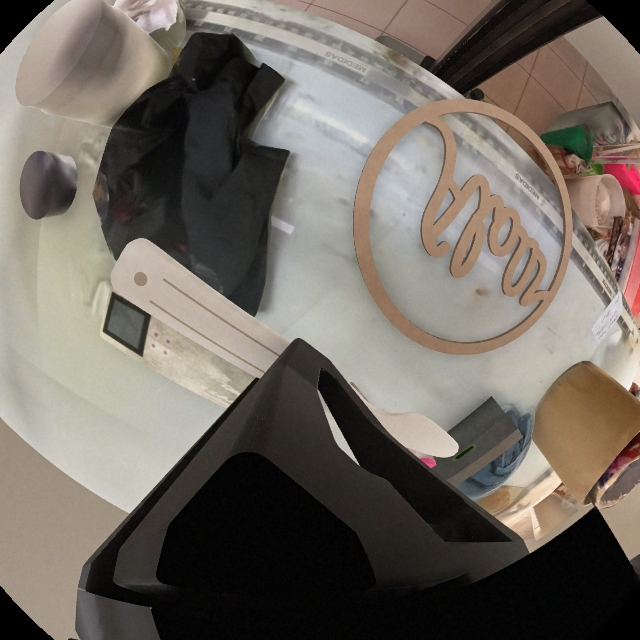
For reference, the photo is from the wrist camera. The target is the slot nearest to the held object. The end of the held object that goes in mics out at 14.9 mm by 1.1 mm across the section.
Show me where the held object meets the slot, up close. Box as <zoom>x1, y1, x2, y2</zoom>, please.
<zoom>410, 410, 510, 510</zoom>
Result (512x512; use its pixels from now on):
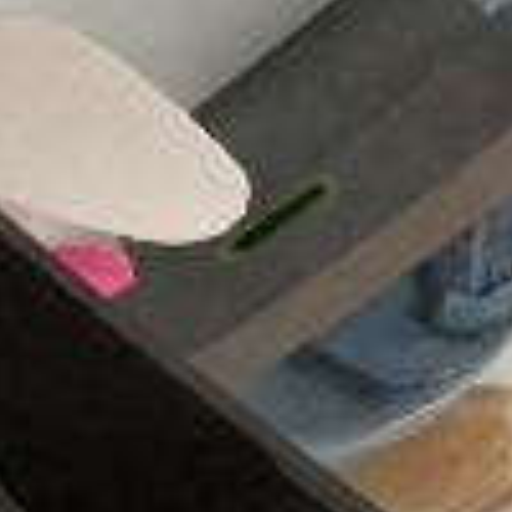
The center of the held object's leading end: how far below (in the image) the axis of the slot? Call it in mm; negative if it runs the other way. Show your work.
Leading end at (230, 221), slot at (278, 219)
Gap along the axis ≈ 34.4 mm
Pushed straight in, it lands at (310, 268)
Its miss has a component of 58.1 px down in the image
Scale that way ≈ 6.32 px/mm
Offset = 58.1 / 6.32 = 9.2 mm
Answer: 9.2
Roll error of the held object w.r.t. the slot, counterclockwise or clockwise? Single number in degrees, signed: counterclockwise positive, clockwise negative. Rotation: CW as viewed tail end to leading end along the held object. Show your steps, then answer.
Across its leading end, its midline runs from (210, 238) to (249, 204)
Matched to the slot, that would run from (209, 236) to (251, 206)
So it's rolled about 6° counterclockwise
Answer: 6
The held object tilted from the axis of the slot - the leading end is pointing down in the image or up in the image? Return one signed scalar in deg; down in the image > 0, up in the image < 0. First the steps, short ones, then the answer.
Leading end at (230, 221)
50 mm back along its center line: (53, 130)
If it were straight, that would be at (54, 117)
The difference has a component of 11.6 px down in the image
At about 9.07 px/mm, that's 11.6 / 9.07 = 1.3 mm
Its tail end leans asin(1.3 / 50) = 1° that way, so its leading end points up in the image
Answer: -1
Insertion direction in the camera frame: [0.69, 0.55, 0.47]
